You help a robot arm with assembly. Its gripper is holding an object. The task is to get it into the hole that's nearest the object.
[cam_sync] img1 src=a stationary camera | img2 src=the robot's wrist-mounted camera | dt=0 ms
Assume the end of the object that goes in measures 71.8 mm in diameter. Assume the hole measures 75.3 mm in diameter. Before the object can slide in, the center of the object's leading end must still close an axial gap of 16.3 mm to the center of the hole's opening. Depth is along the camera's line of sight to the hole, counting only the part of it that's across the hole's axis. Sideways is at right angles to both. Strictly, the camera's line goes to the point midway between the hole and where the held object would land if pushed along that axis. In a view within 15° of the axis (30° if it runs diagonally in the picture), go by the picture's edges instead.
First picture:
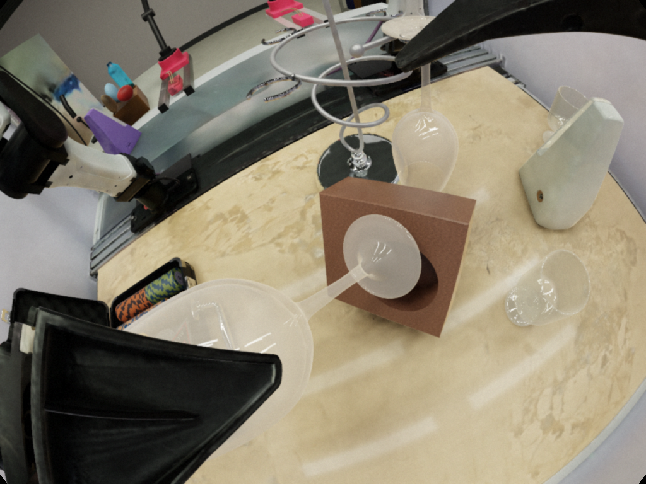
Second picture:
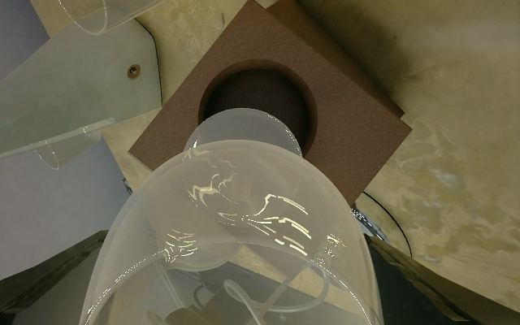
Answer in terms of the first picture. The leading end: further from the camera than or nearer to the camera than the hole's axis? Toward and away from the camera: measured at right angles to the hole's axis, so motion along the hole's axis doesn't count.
nearer
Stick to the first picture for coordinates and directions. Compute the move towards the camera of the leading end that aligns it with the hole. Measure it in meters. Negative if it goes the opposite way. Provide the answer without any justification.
-0.0215
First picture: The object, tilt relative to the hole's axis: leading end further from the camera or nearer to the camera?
further
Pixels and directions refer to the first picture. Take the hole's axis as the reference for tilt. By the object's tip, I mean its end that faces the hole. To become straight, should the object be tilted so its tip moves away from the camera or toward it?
It should be tilted so its tip moves toward the camera.
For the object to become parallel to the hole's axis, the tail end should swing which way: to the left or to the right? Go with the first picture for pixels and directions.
right
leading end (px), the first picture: (380, 257)
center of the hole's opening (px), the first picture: (398, 278)
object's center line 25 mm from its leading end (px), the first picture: (363, 269)
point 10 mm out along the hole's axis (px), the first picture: (393, 285)
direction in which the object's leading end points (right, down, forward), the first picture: [0.65, -0.31, 0.69]
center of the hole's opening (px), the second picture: (258, 119)
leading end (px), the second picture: (242, 168)
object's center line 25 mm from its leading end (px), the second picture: (242, 178)
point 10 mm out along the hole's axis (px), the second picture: (258, 118)
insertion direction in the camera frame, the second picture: [-0.03, -0.04, 1.00]
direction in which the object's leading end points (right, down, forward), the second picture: [-0.02, -0.21, 0.98]
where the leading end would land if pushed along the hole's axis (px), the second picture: (242, 166)
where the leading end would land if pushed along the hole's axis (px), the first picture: (388, 247)
